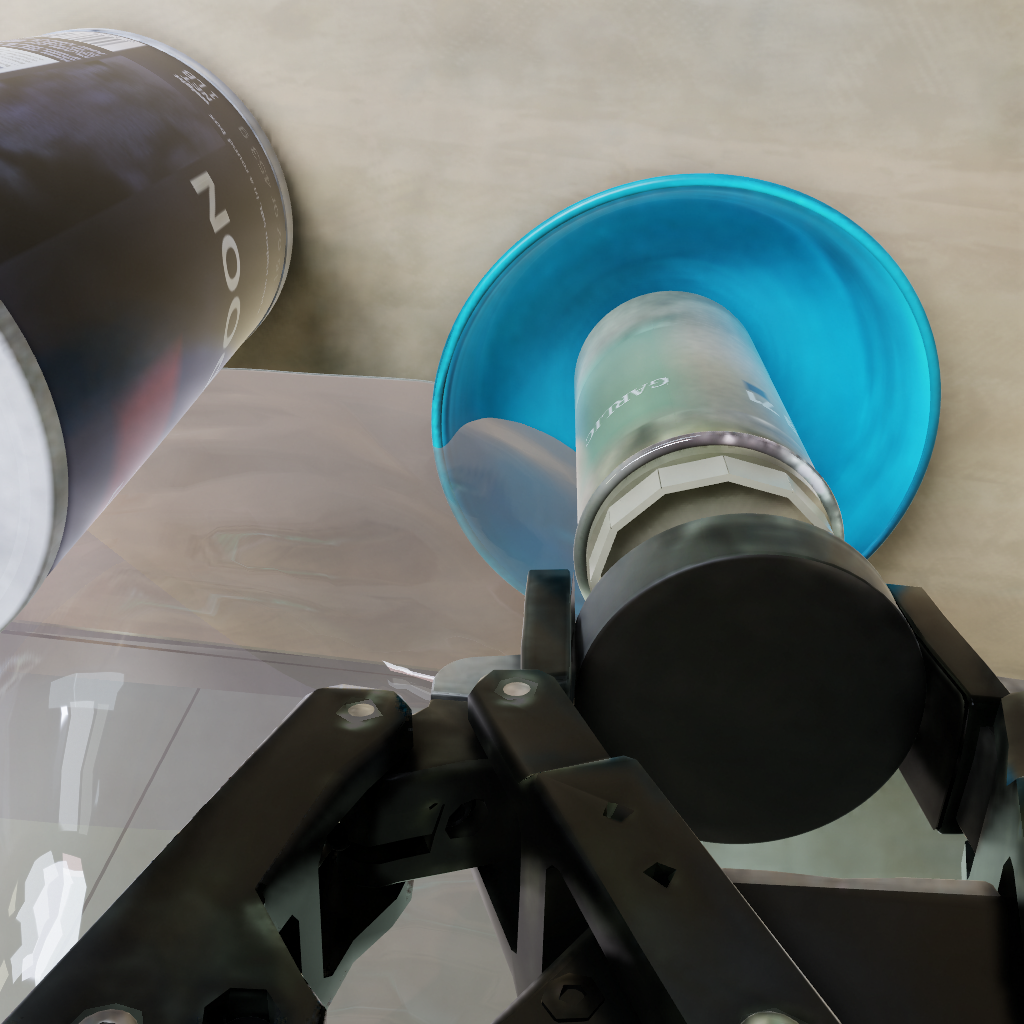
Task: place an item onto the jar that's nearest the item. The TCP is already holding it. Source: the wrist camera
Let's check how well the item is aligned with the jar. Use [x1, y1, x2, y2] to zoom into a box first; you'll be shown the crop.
[400, 310, 1020, 930]
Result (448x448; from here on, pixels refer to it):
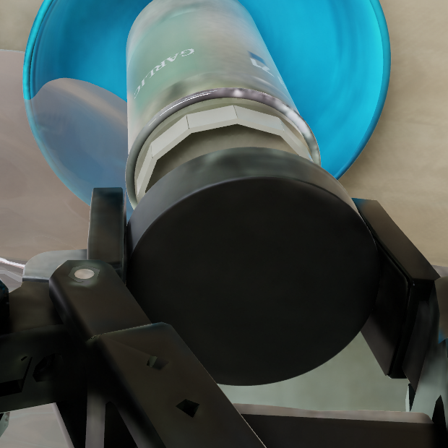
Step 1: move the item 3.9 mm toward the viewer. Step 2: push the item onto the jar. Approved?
Not yet. That move goes the wrong way. Swing the item's tail end 4° away from the viewer, pivoting on its leading end. Shift the item 3.9 mm away from the viewer. Then guide it straight on.
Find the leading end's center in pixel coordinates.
(240, 254)
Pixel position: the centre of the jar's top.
(227, 199)
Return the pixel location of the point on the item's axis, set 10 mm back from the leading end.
(249, 282)
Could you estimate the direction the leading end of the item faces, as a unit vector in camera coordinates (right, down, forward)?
[0.03, -0.41, 0.91]
